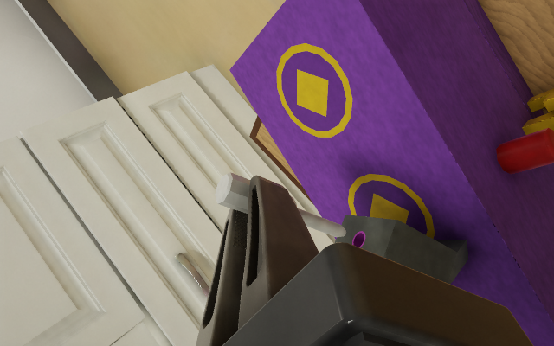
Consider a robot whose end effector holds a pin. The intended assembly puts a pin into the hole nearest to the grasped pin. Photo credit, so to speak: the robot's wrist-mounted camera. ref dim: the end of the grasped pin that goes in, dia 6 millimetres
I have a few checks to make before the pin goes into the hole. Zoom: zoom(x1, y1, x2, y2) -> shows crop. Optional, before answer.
zoom(290, 180, 410, 300)
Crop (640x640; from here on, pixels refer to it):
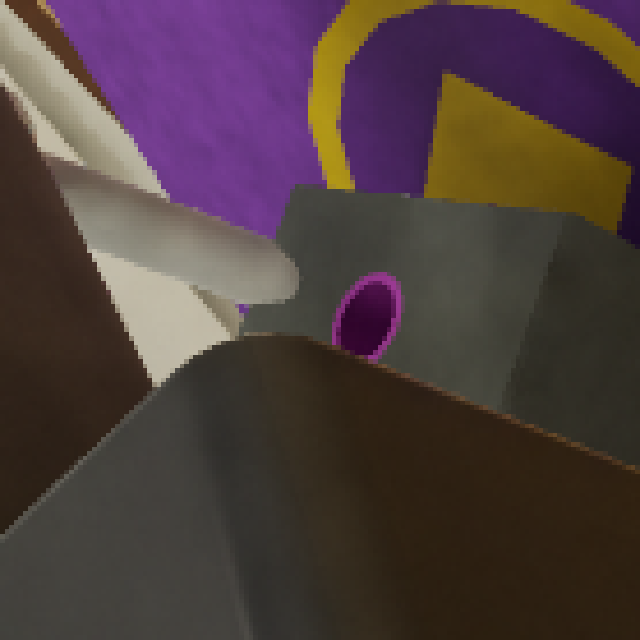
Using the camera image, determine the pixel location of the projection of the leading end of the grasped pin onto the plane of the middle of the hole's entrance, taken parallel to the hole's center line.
(410, 343)
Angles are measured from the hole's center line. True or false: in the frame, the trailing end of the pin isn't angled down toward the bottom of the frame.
False
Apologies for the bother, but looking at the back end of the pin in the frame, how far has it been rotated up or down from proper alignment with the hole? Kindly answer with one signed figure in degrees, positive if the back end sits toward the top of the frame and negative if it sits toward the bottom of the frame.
-5°
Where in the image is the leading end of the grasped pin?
(289, 283)
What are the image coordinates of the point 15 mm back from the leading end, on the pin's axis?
(154, 232)
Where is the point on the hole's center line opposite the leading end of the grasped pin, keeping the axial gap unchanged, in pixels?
(248, 262)
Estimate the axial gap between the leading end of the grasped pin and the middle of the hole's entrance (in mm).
13.8
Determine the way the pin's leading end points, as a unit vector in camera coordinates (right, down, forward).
[0.82, 0.35, 0.46]
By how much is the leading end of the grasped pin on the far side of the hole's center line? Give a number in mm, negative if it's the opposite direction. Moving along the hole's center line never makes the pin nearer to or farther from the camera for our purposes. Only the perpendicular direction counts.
-7.3
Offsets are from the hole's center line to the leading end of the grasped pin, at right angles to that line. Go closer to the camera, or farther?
Farther.
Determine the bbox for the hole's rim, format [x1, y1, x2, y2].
[337, 281, 394, 360]
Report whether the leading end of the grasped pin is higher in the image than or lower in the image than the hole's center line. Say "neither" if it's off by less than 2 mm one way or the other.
neither
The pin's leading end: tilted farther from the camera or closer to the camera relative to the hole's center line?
Farther
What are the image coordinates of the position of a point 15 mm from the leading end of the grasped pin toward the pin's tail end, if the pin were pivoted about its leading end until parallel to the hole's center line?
(149, 214)
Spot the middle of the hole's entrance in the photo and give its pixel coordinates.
(365, 320)
